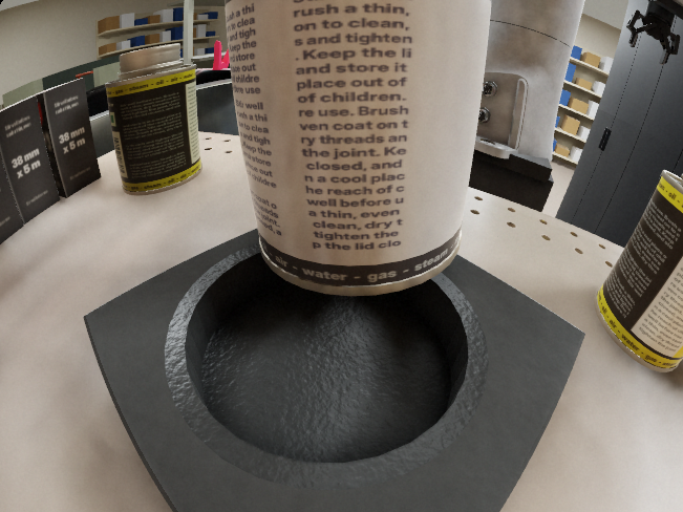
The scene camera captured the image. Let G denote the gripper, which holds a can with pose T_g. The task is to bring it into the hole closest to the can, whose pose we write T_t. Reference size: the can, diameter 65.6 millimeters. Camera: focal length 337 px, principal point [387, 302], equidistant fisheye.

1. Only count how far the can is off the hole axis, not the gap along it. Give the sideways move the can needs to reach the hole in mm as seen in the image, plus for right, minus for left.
-6.9 mm
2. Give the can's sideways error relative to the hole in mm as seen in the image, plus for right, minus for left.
+6.9 mm
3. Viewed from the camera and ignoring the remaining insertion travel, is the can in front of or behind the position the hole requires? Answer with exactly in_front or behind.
behind
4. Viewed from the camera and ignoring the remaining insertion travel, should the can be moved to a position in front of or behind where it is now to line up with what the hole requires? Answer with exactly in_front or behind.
in_front
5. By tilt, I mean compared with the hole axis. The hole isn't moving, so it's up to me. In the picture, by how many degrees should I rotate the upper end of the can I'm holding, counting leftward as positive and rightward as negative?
-7°
